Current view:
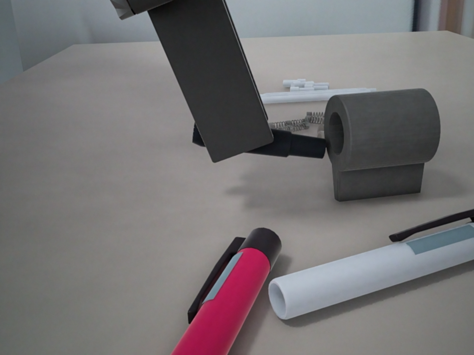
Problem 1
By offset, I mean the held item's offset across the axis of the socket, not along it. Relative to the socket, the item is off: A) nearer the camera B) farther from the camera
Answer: B
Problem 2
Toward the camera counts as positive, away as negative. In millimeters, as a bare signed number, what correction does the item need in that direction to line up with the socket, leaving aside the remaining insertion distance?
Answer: 10.0
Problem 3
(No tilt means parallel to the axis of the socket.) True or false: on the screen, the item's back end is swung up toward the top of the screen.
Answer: True
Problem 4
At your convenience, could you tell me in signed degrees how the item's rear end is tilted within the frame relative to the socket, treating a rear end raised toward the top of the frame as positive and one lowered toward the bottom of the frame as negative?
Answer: +13°
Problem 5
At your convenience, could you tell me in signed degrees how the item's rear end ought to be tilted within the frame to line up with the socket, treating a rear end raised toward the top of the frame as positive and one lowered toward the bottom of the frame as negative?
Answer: -13°
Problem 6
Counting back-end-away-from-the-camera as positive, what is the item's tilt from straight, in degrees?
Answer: 3 degrees
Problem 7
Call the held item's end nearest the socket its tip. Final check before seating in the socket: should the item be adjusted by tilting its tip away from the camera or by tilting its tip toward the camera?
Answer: It should be adjusted by tilting its tip 3° away from the camera.
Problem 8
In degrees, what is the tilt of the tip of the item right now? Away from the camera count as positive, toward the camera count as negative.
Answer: -3°
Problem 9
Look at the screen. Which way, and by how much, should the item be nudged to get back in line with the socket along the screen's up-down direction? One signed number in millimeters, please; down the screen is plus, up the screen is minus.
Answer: -5.3 mm
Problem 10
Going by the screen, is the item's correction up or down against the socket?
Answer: The correction is up on the screen.
